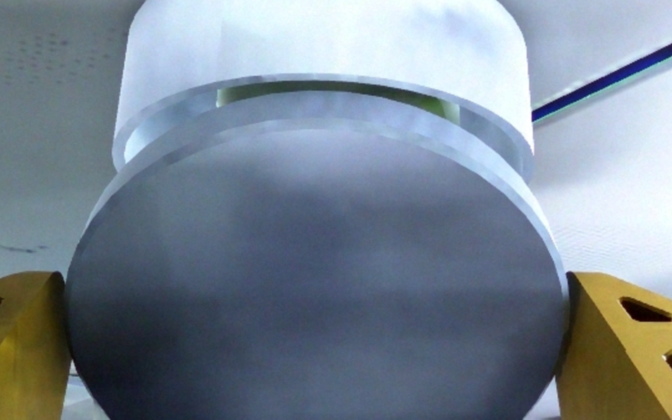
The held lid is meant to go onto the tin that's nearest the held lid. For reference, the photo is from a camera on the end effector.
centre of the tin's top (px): (326, 177)
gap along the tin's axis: 21.3 mm
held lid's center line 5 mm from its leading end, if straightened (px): (320, 339)
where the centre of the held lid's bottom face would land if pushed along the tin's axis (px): (325, 169)

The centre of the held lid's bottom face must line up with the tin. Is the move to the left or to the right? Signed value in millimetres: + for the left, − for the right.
-0.1

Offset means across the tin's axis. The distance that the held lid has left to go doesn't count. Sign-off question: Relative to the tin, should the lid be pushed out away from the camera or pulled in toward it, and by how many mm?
Out away from the camera, 3.2 mm

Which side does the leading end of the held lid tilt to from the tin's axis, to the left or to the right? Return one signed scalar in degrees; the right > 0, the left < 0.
0

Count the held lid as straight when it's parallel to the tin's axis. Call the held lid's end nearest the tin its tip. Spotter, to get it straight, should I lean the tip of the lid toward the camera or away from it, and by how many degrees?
Toward the camera, 35°
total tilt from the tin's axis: 35°
